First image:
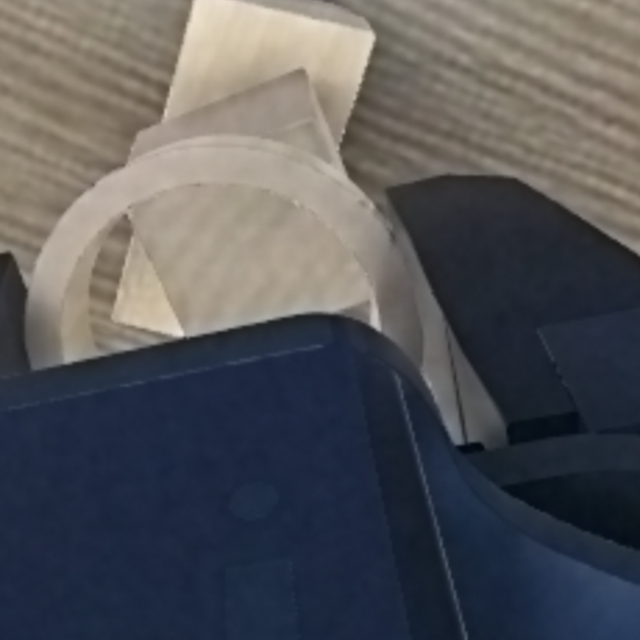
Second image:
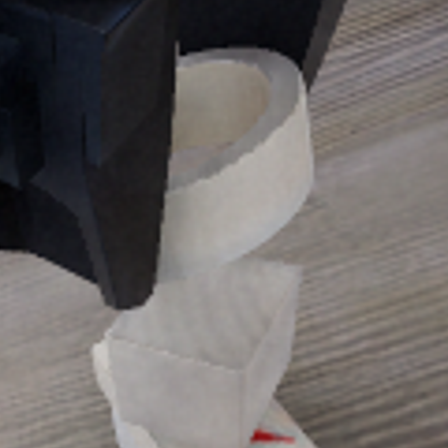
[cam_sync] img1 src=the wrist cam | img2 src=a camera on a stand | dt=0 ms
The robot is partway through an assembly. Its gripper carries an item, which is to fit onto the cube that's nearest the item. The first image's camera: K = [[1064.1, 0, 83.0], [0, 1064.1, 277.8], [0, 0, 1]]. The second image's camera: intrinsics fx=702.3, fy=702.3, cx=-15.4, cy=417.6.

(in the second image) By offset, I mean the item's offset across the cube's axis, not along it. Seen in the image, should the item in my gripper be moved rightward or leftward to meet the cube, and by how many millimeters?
Rightward, 3.5 mm
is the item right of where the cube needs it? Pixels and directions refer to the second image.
no
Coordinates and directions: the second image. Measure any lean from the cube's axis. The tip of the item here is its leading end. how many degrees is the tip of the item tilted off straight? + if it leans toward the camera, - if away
+6°
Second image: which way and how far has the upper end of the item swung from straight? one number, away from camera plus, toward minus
+6°
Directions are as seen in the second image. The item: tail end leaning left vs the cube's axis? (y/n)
Yes
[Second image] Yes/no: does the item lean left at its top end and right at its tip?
yes
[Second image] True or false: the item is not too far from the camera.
True
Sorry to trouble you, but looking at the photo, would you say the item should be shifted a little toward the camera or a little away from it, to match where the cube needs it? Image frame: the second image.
away
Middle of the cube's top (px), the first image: (251, 244)
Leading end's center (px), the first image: (226, 309)
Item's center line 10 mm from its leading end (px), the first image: (220, 328)
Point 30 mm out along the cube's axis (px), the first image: (253, 338)
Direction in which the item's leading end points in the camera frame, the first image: [0.20, -0.19, 0.96]
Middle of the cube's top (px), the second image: (202, 300)
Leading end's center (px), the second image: (179, 202)
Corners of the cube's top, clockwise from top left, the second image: (166, 235), (304, 264), (245, 377), (102, 335)
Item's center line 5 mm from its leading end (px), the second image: (172, 177)
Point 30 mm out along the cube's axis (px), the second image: (200, 175)
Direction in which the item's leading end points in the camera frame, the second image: [0.41, 0.63, 0.66]
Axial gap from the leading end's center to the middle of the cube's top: 25.7 mm
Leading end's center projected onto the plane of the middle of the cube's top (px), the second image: (184, 305)
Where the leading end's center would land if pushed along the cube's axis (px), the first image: (228, 232)
